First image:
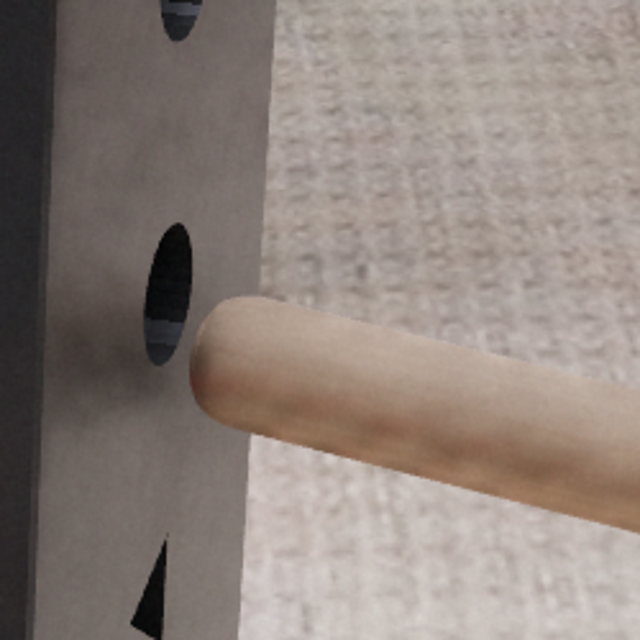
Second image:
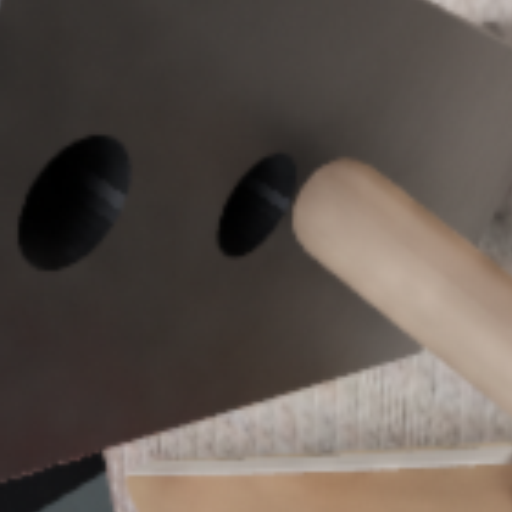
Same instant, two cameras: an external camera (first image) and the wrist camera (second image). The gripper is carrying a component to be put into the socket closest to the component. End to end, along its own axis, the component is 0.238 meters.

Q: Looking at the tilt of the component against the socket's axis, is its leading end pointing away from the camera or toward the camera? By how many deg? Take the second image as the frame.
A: 5° toward
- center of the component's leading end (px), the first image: [204, 351]
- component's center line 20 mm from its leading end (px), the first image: [369, 392]
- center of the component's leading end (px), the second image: [314, 189]
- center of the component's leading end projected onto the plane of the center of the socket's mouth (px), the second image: [298, 179]
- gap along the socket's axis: 3.1 mm
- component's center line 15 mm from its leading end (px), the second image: [394, 250]
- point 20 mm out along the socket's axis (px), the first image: [342, 319]
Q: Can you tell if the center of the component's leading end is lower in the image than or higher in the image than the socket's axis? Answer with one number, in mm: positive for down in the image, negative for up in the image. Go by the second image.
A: -6.2
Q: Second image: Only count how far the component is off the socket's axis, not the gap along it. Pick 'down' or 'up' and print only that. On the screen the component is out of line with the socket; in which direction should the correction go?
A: down
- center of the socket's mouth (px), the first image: [168, 294]
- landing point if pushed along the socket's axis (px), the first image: [178, 348]
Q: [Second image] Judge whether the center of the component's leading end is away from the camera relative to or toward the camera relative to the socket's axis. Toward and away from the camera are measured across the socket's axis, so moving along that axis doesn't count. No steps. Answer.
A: away
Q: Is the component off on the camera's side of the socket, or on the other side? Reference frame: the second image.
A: the other side
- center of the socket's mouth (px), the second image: [257, 206]
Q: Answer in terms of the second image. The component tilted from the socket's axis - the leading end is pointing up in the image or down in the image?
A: up
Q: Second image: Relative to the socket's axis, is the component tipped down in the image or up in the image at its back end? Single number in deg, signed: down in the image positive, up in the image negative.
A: 5
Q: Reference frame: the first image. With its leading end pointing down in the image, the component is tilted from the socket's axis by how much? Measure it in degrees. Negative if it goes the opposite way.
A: -5
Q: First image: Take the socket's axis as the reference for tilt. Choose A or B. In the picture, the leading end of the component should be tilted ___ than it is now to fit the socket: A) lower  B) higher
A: A
